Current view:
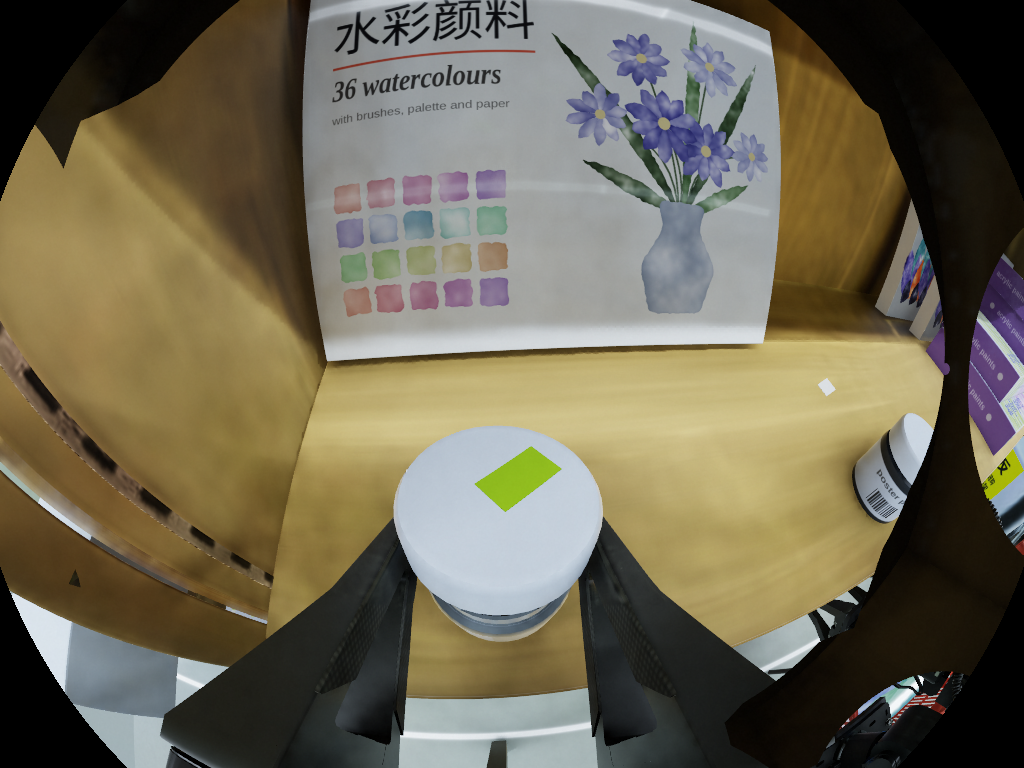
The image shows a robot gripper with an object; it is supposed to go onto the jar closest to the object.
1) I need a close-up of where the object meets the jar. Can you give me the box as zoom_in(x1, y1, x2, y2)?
zoom_in(310, 350, 650, 690)
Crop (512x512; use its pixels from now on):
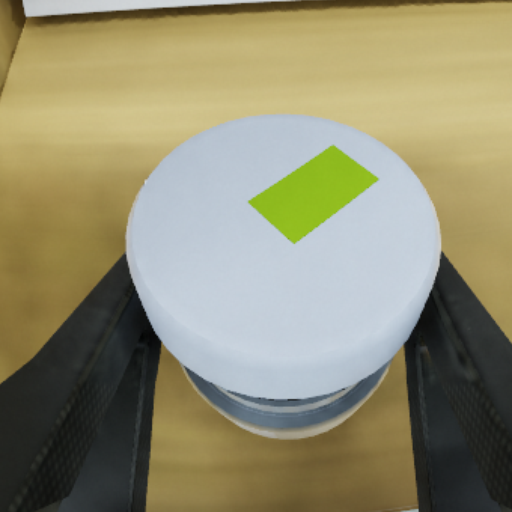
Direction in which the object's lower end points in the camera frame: [-0.03, 0.81, 0.59]
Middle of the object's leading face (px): [283, 267]
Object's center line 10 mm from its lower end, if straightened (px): [281, 243]
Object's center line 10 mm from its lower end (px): [283, 232]
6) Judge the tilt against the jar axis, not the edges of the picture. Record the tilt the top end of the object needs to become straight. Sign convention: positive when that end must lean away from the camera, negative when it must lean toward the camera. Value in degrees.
-11°
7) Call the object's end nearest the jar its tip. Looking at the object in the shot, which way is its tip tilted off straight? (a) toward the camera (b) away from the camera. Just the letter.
a
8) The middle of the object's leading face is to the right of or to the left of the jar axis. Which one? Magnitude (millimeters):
Right, 0.3 mm
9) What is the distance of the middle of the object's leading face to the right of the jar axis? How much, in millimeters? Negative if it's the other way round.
0.3
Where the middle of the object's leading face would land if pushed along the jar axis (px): [285, 297]
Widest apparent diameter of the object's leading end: 284 px
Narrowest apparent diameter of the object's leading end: 237 px
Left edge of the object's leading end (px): [141, 267]
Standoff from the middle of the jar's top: 17.0 mm
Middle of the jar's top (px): [283, 301]
